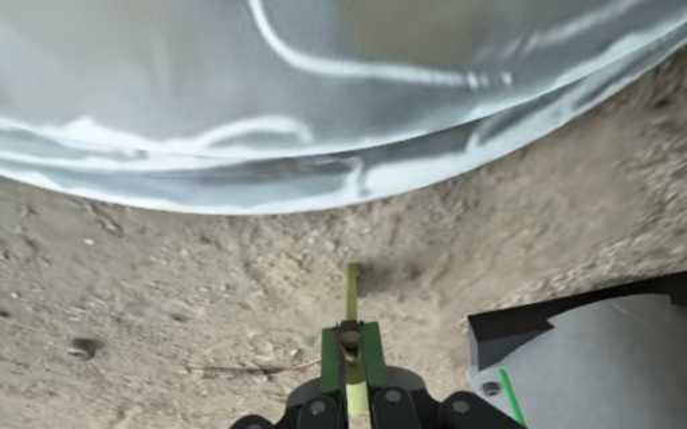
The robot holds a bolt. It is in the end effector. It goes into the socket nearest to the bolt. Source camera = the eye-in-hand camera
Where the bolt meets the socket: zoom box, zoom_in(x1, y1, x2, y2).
zoom_in(270, 270, 410, 410)
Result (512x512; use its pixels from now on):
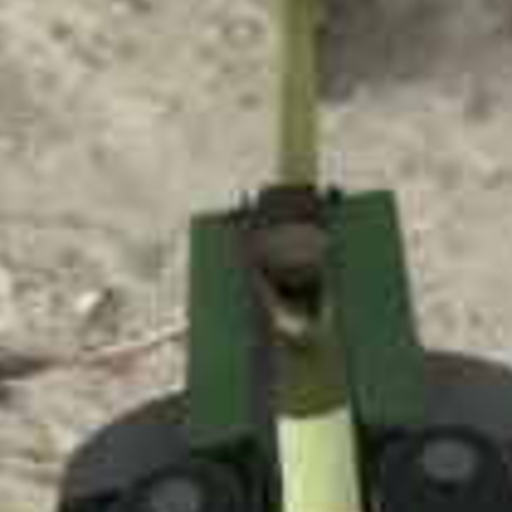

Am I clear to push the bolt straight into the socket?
No. Tilt the bolt's tail end 4.8° farther from the camera, pivoting on its leading end. Then push it straight in.

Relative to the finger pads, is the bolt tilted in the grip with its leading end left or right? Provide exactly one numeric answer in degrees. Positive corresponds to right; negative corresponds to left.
-1.2
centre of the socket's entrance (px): x=297, y=321
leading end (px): x=297, y=310
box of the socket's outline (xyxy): [263, 289, 331, 355]
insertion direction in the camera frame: [0.04, 0.73, 0.68]
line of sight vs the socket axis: 25.6°
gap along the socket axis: 2.2 mm
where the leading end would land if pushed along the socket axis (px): x=298, y=318
